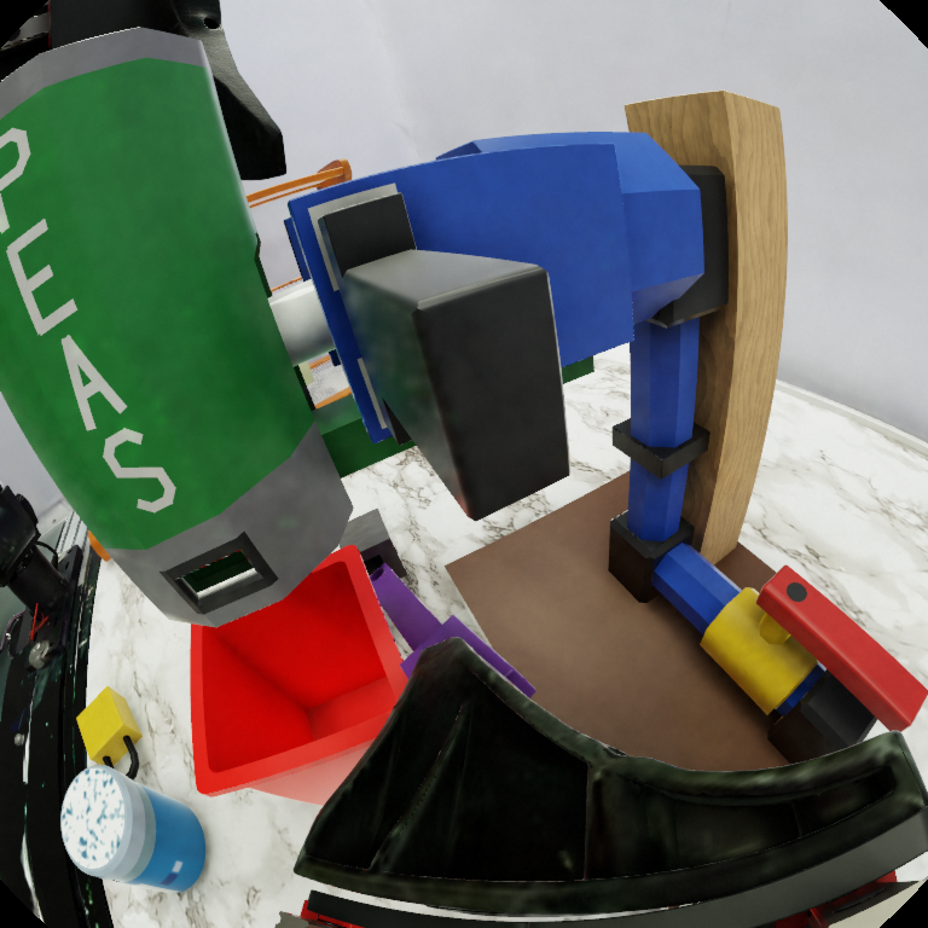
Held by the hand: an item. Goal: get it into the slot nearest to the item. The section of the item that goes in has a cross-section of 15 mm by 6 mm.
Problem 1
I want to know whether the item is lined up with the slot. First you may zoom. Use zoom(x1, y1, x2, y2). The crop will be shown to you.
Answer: zoom(310, 520, 440, 650)
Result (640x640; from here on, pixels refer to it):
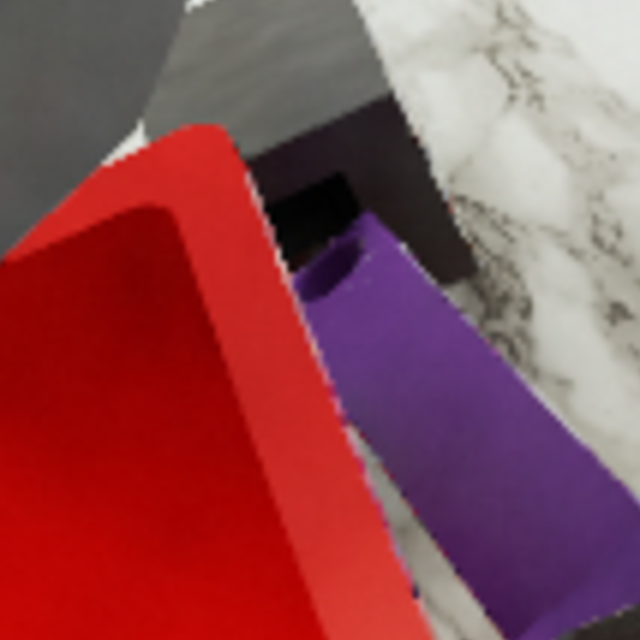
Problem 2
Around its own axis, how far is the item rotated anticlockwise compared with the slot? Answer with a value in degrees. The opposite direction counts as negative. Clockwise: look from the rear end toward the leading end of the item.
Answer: 15
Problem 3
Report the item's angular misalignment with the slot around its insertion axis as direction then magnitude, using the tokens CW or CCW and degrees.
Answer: CCW 15
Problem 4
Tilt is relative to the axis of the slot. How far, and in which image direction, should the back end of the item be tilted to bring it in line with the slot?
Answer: 8° to the left
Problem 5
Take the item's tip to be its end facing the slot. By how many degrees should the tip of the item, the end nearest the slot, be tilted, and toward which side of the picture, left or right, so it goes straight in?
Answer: 8° to the right
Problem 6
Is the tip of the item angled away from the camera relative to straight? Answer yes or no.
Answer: yes
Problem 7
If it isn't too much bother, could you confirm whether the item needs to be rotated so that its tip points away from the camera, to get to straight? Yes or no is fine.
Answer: No
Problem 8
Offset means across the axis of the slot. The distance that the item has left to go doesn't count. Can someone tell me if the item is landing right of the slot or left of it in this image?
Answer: It's landing right of it.
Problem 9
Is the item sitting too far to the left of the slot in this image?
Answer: No
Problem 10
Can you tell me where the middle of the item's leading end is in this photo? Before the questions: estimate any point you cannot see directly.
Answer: (328, 264)
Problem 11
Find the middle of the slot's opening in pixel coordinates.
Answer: (291, 226)
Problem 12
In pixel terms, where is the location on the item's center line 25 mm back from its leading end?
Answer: (388, 339)
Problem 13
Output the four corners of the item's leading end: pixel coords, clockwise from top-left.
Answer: (270, 291), (359, 209), (386, 237), (297, 318)
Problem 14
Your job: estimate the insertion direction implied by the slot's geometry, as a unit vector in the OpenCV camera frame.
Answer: [-0.31, -0.19, 0.93]
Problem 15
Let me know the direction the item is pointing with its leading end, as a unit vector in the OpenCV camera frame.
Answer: [-0.42, -0.07, 0.90]
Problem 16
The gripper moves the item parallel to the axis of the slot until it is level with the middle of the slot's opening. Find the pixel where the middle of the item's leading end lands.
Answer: (320, 235)
